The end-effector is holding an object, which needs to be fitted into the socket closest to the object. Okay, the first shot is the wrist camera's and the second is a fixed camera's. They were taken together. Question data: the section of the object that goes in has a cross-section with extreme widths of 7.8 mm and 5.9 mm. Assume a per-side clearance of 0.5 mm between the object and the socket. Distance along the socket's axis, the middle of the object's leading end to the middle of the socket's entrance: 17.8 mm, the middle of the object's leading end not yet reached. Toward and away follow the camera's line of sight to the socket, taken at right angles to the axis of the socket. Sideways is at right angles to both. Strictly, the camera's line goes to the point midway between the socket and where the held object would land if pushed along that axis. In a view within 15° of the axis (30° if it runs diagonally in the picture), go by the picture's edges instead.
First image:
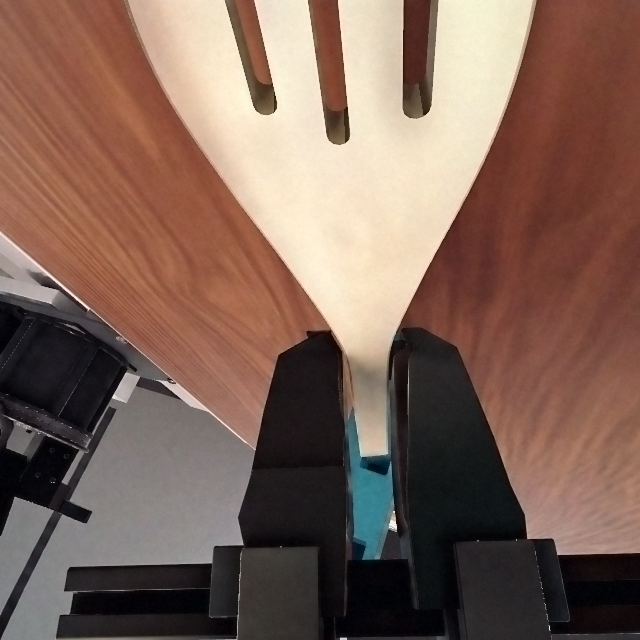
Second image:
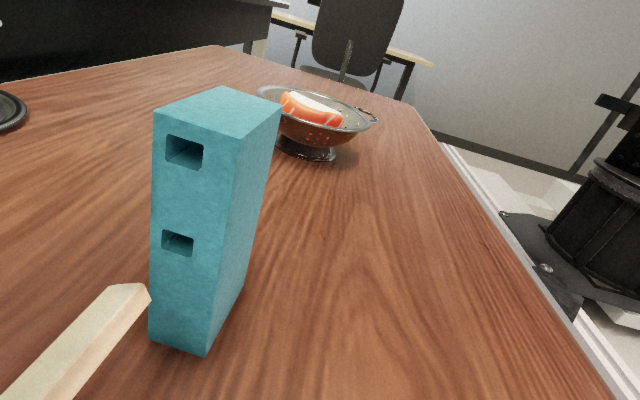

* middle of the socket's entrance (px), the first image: (375, 460)
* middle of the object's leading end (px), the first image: (373, 446)
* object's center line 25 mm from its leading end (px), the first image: (370, 417)
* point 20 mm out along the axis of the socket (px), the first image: (373, 445)
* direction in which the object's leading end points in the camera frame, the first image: [0.12, 0.49, 0.87]
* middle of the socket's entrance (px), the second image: (177, 243)
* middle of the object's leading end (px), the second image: (133, 290)
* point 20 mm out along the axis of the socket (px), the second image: (126, 297)
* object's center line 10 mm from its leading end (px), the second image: (99, 328)
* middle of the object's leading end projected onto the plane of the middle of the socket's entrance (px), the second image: (177, 243)
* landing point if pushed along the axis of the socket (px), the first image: (375, 460)
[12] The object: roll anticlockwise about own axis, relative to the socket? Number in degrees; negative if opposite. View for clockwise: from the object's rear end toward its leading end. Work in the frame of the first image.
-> 21
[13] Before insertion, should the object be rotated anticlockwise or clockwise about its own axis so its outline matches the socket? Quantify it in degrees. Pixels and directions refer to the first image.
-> 21° clockwise
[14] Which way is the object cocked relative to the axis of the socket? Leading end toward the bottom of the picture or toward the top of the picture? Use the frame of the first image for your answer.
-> down
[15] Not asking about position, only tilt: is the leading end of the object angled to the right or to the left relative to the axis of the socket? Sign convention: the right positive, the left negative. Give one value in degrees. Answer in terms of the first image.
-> 0
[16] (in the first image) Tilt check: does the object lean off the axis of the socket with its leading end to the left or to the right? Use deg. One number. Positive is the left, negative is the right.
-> 0
